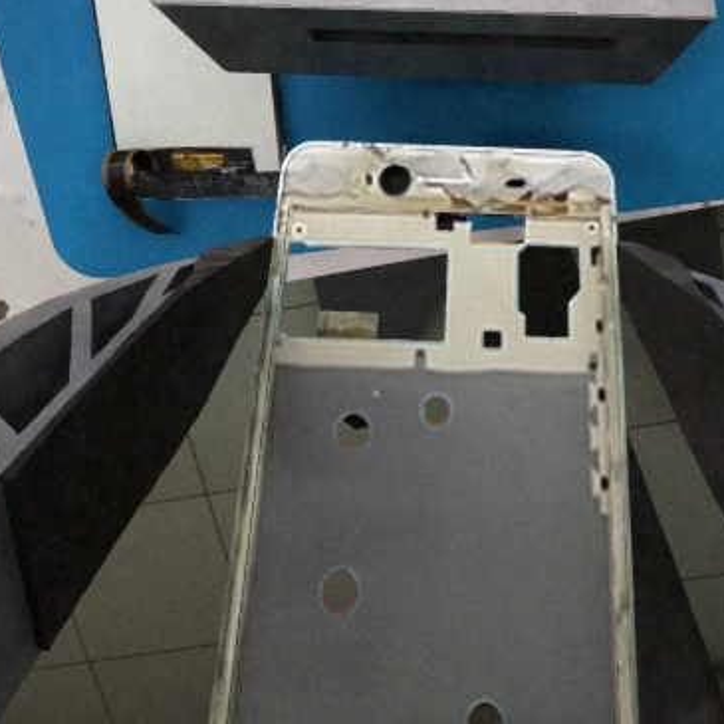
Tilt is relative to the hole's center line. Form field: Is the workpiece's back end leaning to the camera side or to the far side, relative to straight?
The back end leans 3° to the far side.

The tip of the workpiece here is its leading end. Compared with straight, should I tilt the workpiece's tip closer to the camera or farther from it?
Farther from the camera.

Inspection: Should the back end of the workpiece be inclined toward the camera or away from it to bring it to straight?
The back end should be inclined 3° toward the camera.

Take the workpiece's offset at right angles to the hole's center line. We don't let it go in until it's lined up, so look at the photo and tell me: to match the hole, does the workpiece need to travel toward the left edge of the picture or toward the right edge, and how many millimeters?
Toward the right edge, 2 mm
